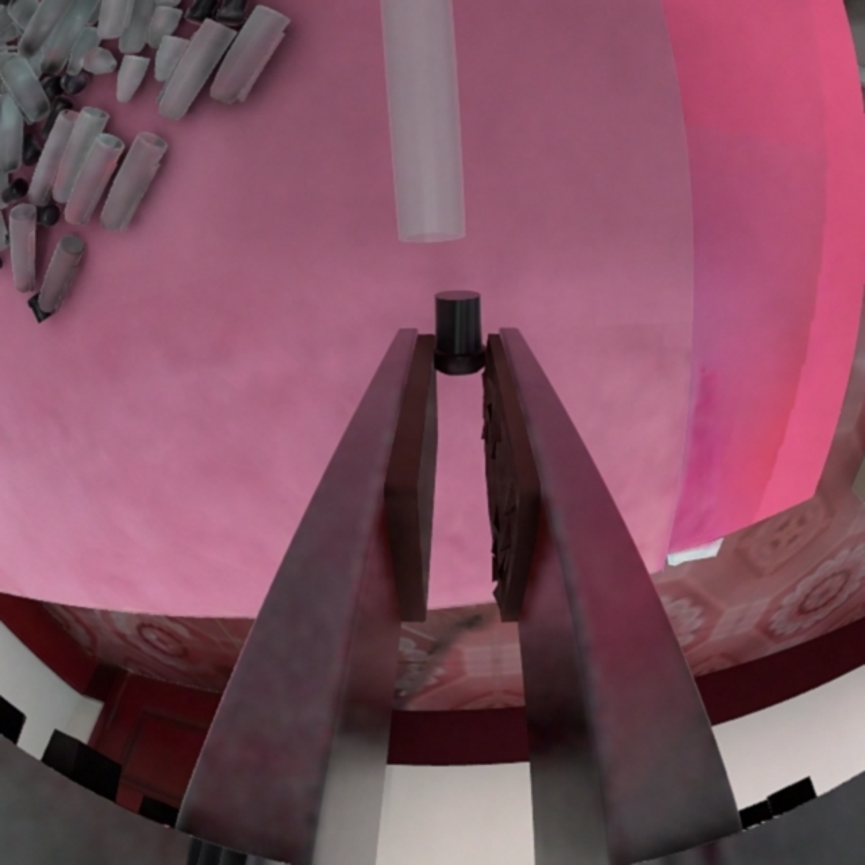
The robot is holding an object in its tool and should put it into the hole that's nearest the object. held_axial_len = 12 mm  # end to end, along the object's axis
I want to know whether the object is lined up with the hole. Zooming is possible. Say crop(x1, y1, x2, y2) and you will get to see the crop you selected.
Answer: crop(330, 190, 550, 410)
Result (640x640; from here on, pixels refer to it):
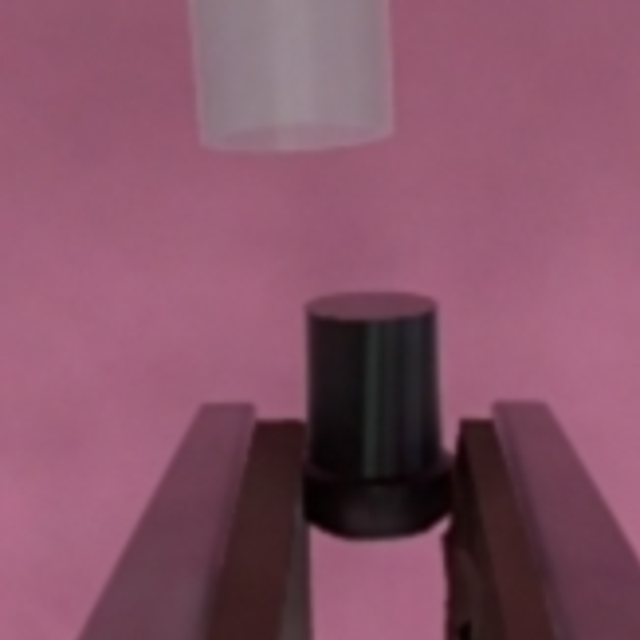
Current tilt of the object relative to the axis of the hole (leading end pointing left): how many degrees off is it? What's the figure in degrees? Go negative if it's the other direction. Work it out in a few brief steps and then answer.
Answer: Leading end at [370, 304]
10 mm back along its center line: [375, 485]
If it were straight, that would be at [377, 480]
The difference has a component of 2.1 px left
At about 18.29 px/mm, that's 2.1 / 18.29 = 0.1 mm
Its back end leans asin(0.1 / 10) = 1° that way, so its leading end points right
Final answer: -1
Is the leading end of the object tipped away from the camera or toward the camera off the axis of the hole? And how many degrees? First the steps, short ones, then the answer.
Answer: Leading end at [370, 304]
10 mm back along its center line: [375, 485]
If it were straight, that would be at [377, 480]
The difference has a component of 5.5 px toward the camera
At about 7.53 px/mm, that's 5.5 / 7.53 = 0.7 mm
Its back end leans asin(0.7 / 10) = 4° that way, so its leading end points away from the camera
Final answer: Away, 4°
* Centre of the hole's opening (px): [296, 135]
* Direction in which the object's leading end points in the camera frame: [-0.05, -0.87, -0.50]
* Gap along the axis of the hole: 9.1 mm
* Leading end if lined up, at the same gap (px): [307, 307]
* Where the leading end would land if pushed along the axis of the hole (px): [363, 131]
